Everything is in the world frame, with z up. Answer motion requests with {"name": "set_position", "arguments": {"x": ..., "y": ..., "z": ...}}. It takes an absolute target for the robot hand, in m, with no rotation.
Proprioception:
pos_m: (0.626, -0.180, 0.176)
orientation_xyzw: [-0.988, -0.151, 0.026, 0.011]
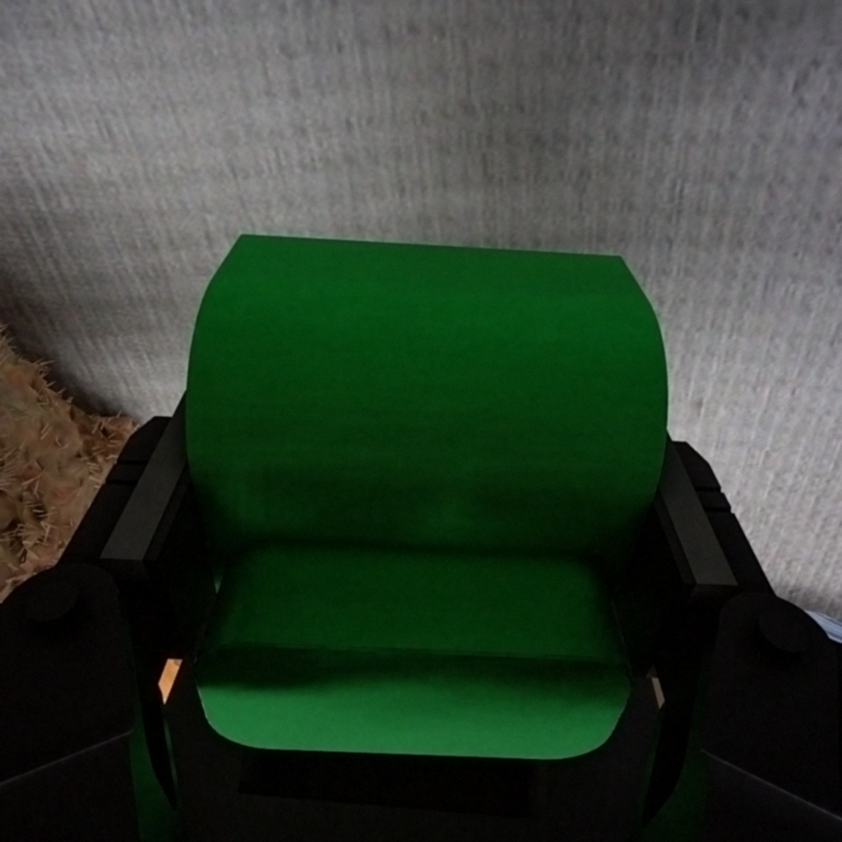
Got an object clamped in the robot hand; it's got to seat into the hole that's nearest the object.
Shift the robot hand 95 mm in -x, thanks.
{"name": "set_position", "arguments": {"x": 0.531, "y": -0.180, "z": 0.176}}

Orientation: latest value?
[-0.988, -0.151, 0.026, 0.011]
